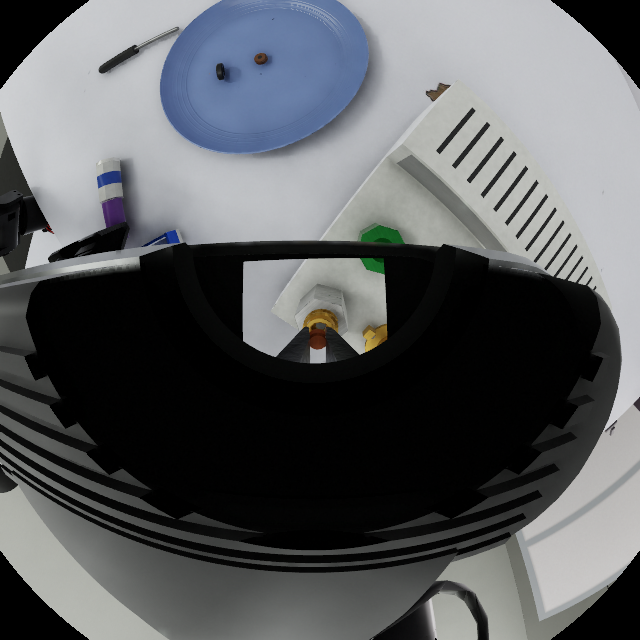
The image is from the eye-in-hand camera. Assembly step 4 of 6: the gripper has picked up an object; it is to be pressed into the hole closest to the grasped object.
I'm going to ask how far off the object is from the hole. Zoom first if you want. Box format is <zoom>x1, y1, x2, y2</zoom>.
<zoom>260, 270, 360, 370</zoom>
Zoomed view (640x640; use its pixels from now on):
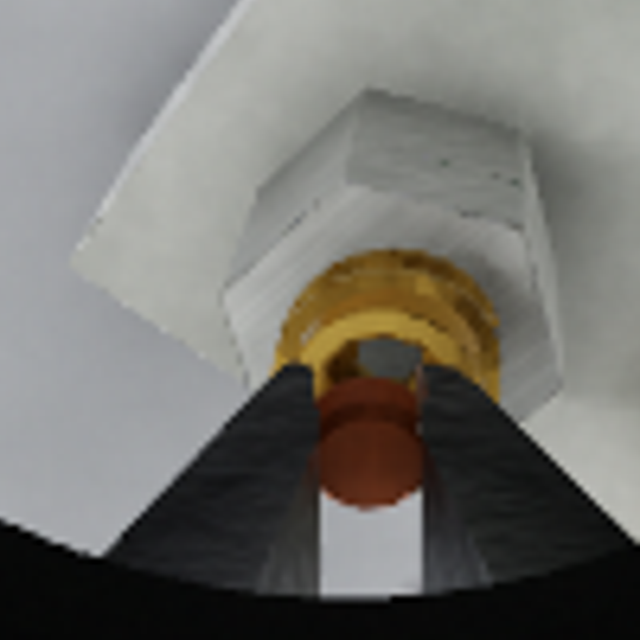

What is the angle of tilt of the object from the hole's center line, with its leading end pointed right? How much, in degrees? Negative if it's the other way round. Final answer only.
-5.4

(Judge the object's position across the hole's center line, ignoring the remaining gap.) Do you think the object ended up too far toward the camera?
Yes

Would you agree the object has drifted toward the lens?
Yes
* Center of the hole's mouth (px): (383, 398)
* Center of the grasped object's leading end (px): (368, 423)
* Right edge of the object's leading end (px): (431, 429)
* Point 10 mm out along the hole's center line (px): (377, 447)
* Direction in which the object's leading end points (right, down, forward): [-0.02, -0.50, 0.87]
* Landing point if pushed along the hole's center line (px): (377, 364)
